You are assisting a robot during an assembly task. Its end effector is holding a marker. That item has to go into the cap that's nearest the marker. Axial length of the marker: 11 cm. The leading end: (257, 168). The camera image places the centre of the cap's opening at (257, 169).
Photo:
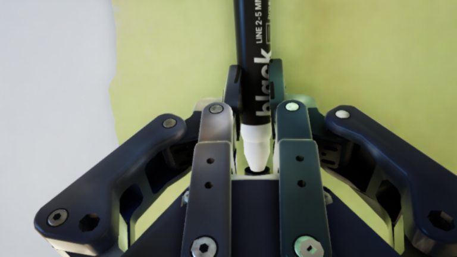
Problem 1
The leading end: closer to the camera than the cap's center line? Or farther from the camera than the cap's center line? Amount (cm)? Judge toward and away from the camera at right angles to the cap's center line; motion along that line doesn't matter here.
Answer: 0.2 cm closer
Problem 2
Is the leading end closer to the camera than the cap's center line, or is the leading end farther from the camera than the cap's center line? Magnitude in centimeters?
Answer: 0.2 cm closer
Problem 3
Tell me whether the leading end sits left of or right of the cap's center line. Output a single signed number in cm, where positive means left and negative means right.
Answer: 0.0
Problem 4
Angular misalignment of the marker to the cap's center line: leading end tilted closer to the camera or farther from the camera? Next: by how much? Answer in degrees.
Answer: 5° farther
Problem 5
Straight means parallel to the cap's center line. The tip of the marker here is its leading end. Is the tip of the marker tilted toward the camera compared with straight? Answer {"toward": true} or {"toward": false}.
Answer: {"toward": false}
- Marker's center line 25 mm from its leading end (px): (256, 127)
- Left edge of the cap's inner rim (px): (244, 170)
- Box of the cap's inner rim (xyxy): [244, 165, 269, 174]
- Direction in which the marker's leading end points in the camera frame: [0.06, 0.95, 0.30]
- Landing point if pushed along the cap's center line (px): (257, 170)
